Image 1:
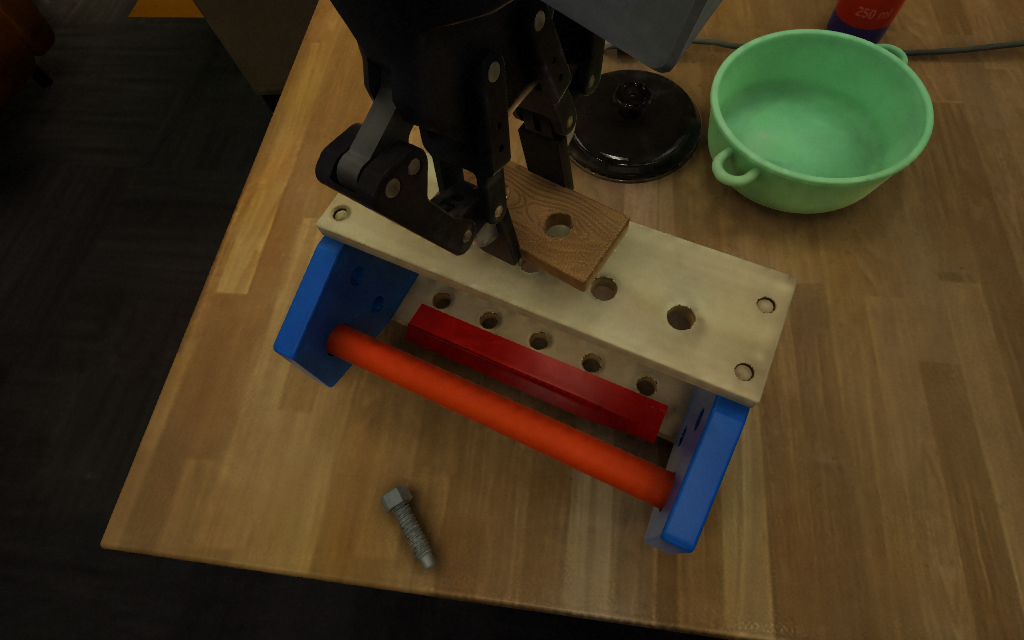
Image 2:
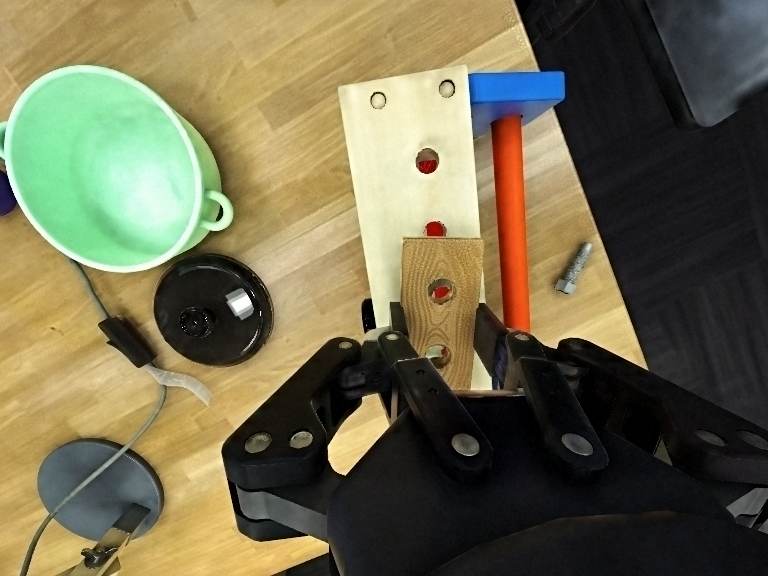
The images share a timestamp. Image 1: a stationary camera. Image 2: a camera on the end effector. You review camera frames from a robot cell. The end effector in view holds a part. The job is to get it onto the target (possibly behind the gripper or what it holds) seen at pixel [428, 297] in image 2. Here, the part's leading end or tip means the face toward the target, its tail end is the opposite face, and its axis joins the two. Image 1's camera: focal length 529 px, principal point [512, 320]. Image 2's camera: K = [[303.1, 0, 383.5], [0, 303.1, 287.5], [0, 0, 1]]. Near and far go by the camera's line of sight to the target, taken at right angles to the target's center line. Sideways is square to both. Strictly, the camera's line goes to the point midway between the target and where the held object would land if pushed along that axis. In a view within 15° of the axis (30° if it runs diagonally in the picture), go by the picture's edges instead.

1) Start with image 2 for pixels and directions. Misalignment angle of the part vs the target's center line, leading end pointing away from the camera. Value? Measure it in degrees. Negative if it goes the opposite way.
-2.6

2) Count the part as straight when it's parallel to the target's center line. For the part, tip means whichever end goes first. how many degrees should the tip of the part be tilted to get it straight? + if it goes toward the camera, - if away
-2.6°

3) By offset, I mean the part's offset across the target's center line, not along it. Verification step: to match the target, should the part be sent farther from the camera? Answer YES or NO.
NO

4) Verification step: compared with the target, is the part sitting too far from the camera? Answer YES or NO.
YES

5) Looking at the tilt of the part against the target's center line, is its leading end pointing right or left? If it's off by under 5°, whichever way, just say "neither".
neither

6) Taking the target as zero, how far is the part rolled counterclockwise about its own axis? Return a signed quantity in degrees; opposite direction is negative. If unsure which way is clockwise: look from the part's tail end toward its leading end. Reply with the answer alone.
-9.2

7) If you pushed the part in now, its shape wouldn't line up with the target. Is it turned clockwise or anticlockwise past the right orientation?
It's turned clockwise past it.
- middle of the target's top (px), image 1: [540, 249]
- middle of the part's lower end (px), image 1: [528, 220]
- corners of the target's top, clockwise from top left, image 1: [378, 135], [800, 277], [760, 404], [313, 224]
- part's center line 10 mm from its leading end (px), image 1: [526, 208]
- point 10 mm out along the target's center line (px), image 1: [539, 238]
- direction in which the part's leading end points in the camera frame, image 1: [0.13, 0.41, 0.91]
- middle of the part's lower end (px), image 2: [435, 317]
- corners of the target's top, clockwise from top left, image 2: [336, 85], [468, 62], [498, 460], [399, 471]
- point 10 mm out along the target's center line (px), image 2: [430, 302]
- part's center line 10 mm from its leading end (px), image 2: [438, 324]
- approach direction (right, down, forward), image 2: [0.02, -0.22, 0.98]
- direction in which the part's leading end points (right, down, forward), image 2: [-0.02, -0.25, 0.97]
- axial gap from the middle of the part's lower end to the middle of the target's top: 23 mm
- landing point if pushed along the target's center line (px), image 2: [429, 306]
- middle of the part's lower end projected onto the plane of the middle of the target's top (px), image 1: [531, 246]
